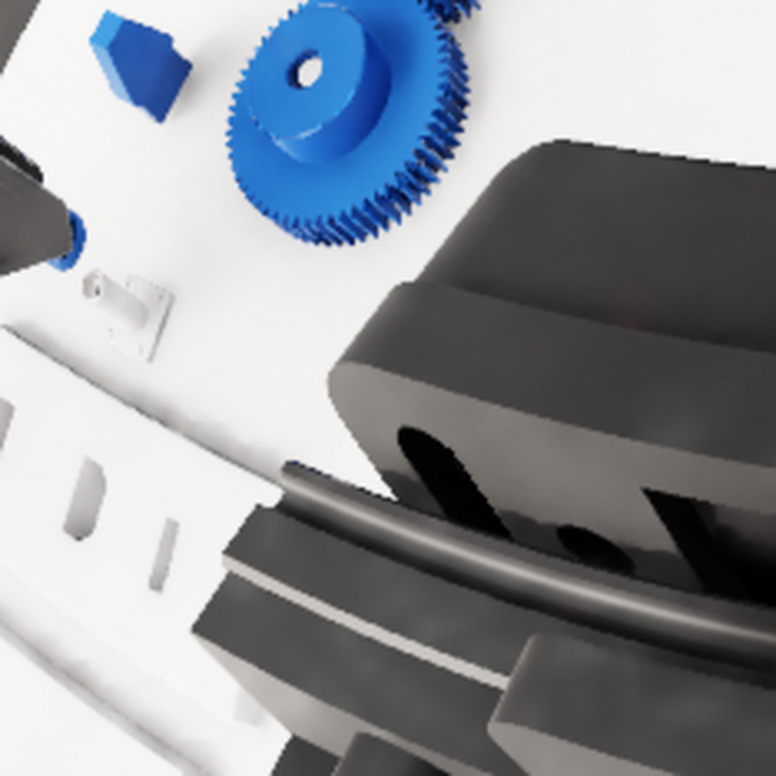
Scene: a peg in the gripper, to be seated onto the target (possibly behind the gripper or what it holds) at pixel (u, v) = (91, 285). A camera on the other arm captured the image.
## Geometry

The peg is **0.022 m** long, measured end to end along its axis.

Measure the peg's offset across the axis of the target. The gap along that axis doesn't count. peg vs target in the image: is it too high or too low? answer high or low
high

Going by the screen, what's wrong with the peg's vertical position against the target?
It's high

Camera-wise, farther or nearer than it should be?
Farther

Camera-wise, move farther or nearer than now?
Nearer
